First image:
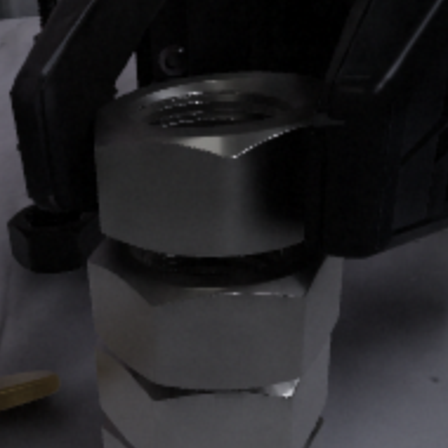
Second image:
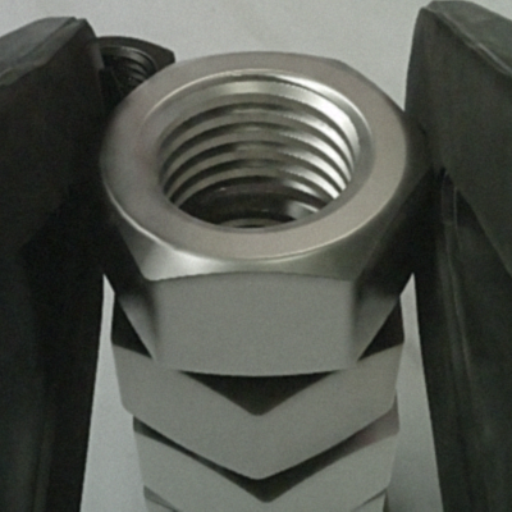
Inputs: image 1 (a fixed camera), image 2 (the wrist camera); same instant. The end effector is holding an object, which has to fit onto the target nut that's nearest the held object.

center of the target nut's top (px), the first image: (210, 239)
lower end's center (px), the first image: (212, 210)
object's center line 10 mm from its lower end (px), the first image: (213, 120)
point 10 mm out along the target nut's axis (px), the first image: (208, 151)
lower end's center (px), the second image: (258, 255)
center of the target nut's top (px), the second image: (254, 262)
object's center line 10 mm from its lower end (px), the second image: (254, 164)
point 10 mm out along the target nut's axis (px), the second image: (253, 176)
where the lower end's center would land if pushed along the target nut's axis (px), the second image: (258, 277)
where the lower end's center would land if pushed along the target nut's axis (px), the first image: (213, 232)
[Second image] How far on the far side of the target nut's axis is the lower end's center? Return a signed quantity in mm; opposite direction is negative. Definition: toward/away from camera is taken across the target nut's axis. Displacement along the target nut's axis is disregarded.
-1.6
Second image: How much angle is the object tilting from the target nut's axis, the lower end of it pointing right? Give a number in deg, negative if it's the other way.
1
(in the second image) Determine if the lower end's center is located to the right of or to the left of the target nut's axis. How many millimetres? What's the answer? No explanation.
right, 0.3 mm
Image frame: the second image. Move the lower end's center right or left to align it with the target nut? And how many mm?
left, 0.3 mm
